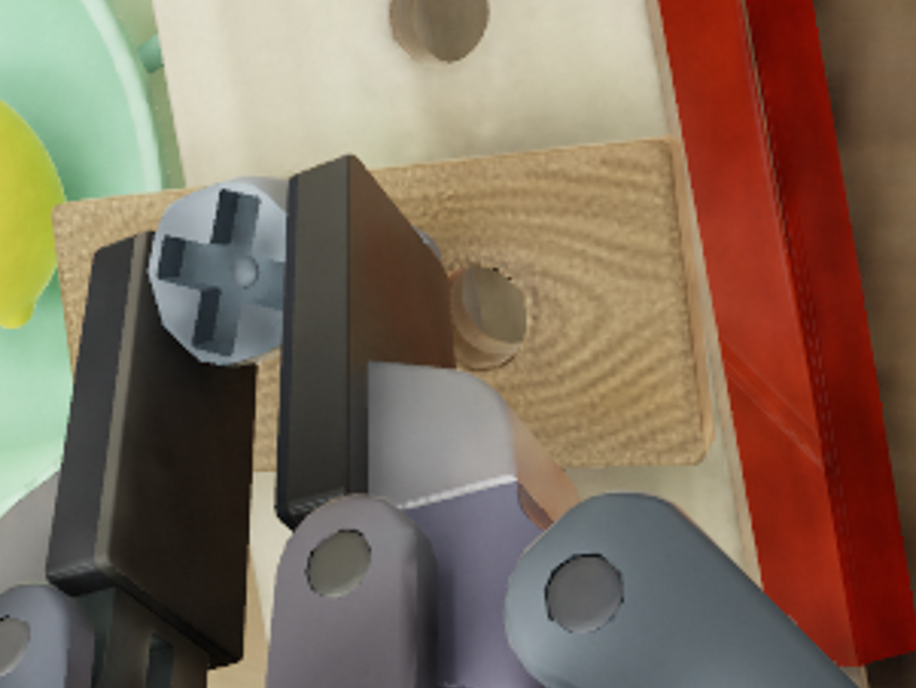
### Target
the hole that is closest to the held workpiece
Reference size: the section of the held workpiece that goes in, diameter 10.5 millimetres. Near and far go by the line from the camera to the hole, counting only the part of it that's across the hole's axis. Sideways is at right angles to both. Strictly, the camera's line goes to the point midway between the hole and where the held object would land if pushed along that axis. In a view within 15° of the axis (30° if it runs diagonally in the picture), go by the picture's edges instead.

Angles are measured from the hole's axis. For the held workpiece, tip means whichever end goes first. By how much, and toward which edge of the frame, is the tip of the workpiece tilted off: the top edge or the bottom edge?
6° toward the bottom edge
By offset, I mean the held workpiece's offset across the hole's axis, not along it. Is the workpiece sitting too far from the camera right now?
Yes
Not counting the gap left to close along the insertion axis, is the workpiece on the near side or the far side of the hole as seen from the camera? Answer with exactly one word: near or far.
far
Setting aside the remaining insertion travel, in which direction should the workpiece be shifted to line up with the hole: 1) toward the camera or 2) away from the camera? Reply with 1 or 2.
1
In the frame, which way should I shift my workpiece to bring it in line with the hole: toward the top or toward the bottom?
bottom
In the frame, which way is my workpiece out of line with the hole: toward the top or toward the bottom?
top
